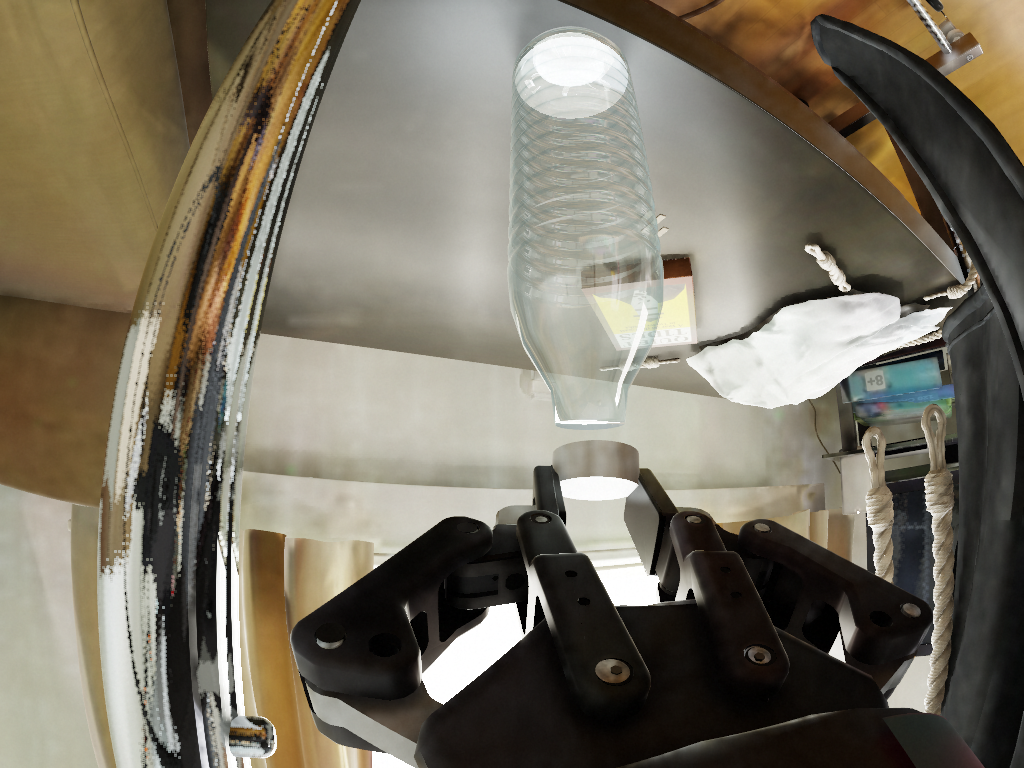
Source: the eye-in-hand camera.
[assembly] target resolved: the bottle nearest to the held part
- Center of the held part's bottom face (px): (595, 455)
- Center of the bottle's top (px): (590, 424)
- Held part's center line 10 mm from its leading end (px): (595, 483)
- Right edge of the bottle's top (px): (626, 423)
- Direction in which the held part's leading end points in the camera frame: [0.06, -0.89, 0.46]
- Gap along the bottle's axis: 11.6 mm
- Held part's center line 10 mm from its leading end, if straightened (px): (596, 484)
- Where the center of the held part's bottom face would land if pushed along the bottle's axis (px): (595, 421)
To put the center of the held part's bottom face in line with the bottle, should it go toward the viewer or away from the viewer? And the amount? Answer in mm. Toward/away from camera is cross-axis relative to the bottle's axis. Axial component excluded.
3.9 mm away
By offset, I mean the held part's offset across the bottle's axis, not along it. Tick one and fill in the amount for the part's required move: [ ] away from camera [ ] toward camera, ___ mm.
Away from camera, 3.9 mm
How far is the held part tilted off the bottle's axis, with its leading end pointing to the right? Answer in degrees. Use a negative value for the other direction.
1
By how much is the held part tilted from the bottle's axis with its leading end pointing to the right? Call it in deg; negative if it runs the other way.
1
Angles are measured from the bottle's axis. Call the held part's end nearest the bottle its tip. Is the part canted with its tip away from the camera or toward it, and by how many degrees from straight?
Tip away from the camera, 13°
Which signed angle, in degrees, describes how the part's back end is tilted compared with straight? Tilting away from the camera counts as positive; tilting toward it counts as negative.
-13°
